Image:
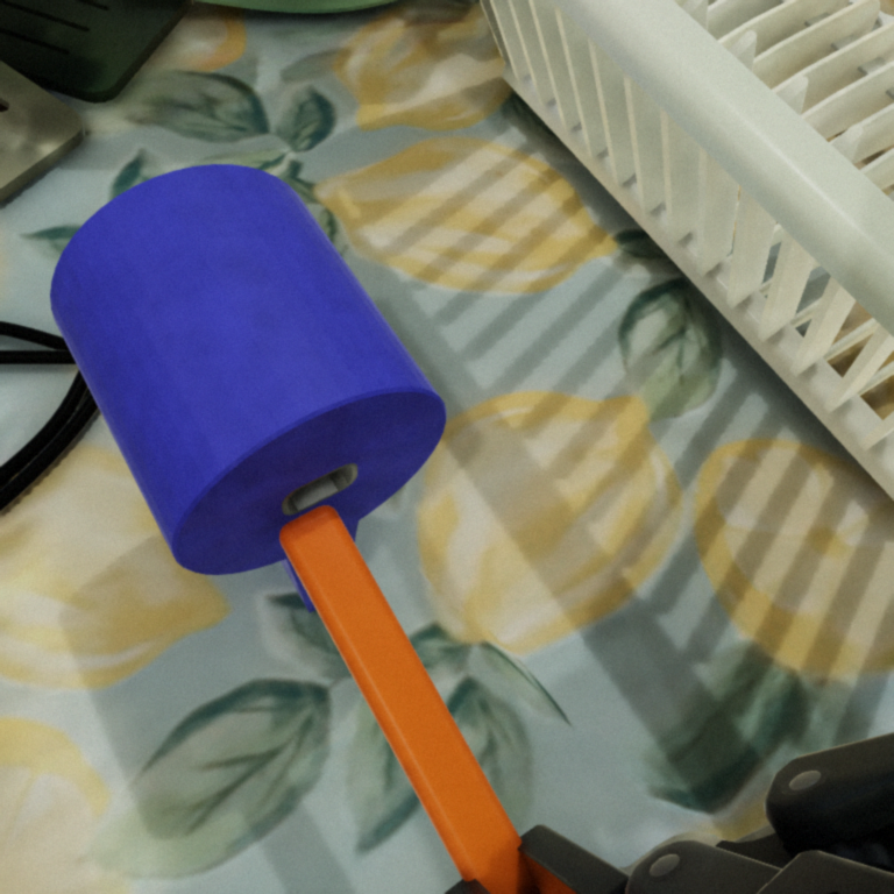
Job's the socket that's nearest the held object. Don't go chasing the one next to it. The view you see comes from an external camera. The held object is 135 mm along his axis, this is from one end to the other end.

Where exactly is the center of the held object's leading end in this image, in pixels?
(302, 516)
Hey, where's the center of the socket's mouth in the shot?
(320, 489)
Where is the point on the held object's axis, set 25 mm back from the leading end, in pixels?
(372, 642)
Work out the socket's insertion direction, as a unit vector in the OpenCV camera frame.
[-0.53, -0.78, 0.33]
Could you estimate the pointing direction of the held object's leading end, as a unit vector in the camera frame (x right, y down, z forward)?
[-0.51, -0.84, 0.18]
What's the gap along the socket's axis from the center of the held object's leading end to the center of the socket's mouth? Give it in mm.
3.0 mm
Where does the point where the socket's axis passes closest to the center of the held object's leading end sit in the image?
(328, 502)
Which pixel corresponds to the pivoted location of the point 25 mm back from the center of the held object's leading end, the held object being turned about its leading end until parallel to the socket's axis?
(373, 638)
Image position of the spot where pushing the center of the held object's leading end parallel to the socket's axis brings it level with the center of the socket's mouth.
(294, 502)
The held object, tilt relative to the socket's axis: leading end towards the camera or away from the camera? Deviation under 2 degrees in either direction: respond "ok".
towards
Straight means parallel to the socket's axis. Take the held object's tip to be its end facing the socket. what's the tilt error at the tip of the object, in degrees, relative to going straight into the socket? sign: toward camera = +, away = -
+9°
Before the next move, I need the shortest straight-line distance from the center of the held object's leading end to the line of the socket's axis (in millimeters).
5.2
